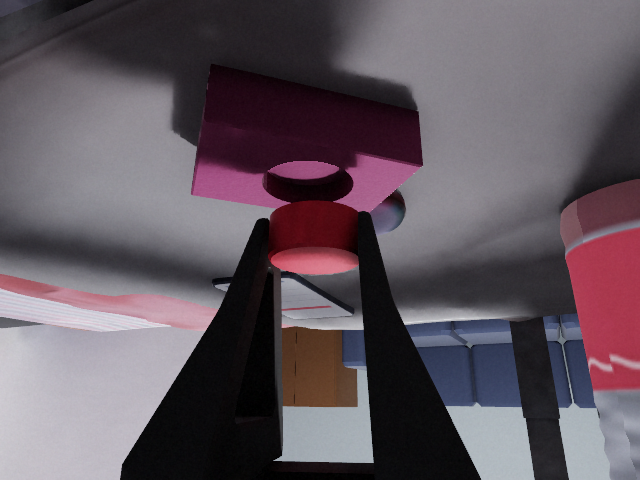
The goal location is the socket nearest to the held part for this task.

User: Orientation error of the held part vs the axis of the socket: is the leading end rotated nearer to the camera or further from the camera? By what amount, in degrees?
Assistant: 0°
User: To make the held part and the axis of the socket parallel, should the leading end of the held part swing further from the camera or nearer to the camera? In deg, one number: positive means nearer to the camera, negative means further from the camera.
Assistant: 0
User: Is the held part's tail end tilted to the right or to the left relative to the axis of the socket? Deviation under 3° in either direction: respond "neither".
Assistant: neither
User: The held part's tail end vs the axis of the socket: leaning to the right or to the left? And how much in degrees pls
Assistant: Right, 1°
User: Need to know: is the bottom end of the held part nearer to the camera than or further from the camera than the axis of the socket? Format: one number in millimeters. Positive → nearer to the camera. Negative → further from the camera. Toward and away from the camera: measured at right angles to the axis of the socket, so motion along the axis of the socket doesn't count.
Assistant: 5
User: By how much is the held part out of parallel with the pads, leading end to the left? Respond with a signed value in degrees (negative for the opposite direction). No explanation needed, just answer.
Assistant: 0
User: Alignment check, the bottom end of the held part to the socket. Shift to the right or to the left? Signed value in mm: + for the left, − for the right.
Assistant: 3
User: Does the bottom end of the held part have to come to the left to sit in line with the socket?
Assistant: Yes
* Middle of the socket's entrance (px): (307, 184)
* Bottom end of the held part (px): (315, 220)
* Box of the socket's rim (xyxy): [261, 160, 353, 204]
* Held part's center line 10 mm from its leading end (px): (315, 249)
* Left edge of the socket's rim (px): (261, 183)
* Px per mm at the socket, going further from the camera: 1.4
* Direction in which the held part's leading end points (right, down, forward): [0.00, -0.93, 0.36]
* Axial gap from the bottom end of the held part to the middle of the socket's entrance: 16 mm
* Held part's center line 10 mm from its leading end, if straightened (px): (315, 249)
